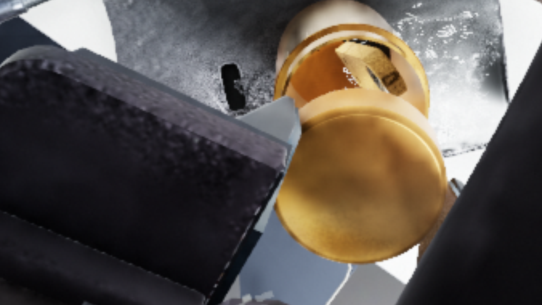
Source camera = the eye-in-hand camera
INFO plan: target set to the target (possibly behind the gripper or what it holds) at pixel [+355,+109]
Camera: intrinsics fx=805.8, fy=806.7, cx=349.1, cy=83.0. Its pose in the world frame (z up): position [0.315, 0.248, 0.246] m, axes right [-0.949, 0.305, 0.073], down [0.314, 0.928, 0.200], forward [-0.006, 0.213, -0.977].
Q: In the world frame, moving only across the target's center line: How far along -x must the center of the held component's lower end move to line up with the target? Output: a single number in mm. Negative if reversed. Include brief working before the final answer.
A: Move right ≈ 2.7 mm, along [-1.00, 0.02, 0.00]
Move farther from the camera ≈ -9.7 mm, along [0.02, 1.00, 0.00]
x: 2.7 × -1.0 + -9.7 × 0.02 = -2.9 mm
Answer: 2.9
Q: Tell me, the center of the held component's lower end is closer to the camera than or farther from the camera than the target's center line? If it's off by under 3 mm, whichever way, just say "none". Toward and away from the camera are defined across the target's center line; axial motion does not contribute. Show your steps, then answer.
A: Leading end at [358, 165], target at [355, 109]
Gap along the axis ≈ 5.6 mm
Pushed straight on, it lands at [355, 157]
Its miss has a component of 45.7 px farther from the camera
Scale that way ≈ 4.73 px/mm
Offset = 45.7 / 4.73 = 9.7 mm
Answer: farther
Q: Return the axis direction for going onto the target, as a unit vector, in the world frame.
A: [0.00, 0.00, -1.00]
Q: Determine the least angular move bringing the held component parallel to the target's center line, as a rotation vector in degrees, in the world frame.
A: [8, -7, 0]
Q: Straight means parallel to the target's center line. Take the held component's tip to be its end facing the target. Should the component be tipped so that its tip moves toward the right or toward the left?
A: Its tip should move toward the left.
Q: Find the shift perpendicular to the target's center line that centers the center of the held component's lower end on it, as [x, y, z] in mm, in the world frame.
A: [-2.9, -9.6, 0.0]
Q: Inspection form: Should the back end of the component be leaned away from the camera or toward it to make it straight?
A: The back end should be leaned 8° toward the camera.
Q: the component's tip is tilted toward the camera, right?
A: yes
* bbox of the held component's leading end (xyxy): [274, 87, 442, 238]
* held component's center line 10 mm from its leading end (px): [358, 190]
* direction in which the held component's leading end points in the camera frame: [0.00, -0.36, 0.93]
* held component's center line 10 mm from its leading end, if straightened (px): [362, 181]
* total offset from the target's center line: 10.0 mm
